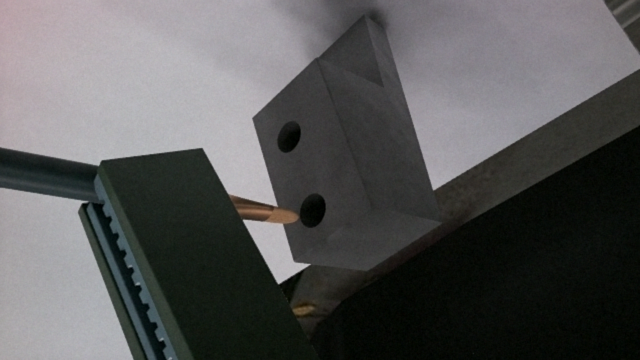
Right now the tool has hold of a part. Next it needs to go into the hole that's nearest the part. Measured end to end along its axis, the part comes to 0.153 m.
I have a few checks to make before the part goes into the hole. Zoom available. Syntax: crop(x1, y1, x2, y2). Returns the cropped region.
crop(250, 160, 360, 270)
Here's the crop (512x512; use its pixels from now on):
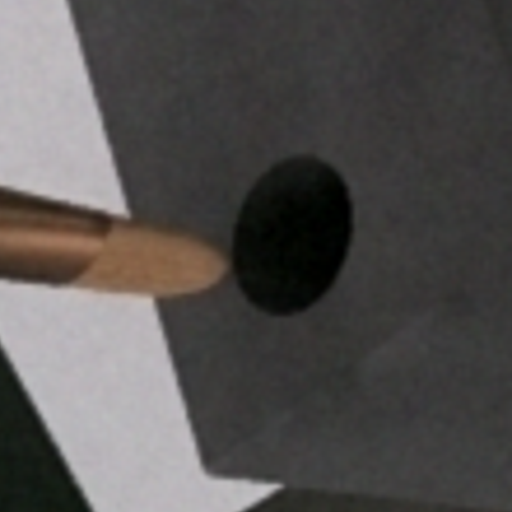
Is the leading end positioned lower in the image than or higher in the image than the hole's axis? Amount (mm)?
Lower, 3 mm
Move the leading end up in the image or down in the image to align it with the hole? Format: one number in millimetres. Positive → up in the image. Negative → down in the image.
+3
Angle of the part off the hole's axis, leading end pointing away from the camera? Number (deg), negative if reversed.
-15
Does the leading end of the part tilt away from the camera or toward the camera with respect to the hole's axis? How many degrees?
Toward, 15°
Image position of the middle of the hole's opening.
(291, 235)
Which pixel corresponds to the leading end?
(222, 273)
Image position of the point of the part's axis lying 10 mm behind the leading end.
(57, 245)
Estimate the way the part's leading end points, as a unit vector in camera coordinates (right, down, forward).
[0.85, 0.18, 0.50]
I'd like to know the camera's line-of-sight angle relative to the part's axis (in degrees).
61°
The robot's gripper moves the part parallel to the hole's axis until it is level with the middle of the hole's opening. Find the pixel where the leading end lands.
(284, 285)
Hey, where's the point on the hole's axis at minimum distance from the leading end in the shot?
(229, 222)
